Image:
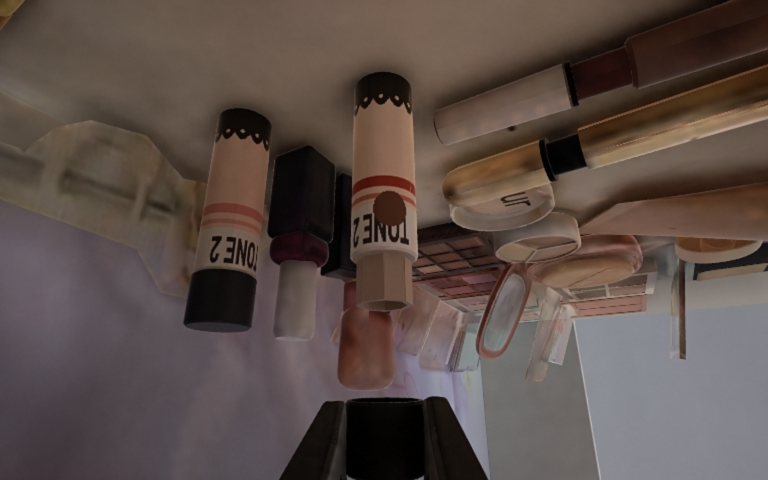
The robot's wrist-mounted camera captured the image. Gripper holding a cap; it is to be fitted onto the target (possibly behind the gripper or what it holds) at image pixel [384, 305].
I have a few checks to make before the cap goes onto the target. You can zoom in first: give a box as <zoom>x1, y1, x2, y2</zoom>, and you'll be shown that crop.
<zoom>230, 190, 520, 480</zoom>
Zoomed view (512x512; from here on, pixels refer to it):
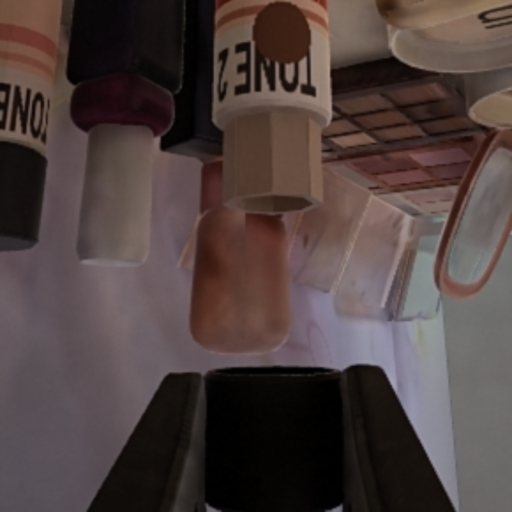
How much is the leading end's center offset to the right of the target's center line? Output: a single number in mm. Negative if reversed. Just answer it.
0.0
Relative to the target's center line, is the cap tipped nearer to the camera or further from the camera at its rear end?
further
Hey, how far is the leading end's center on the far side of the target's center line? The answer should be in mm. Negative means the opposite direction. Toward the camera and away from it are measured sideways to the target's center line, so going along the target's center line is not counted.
-1.5
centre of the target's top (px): (272, 204)
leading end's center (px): (274, 370)
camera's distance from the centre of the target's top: 11.5 cm
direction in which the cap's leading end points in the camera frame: [-0.01, -0.96, 0.29]
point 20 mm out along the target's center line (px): (273, 342)
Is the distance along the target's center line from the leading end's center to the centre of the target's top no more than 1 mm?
no
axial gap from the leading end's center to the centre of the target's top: 23.7 mm
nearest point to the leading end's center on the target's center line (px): (274, 370)
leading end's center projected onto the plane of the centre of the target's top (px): (272, 202)
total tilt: 5°
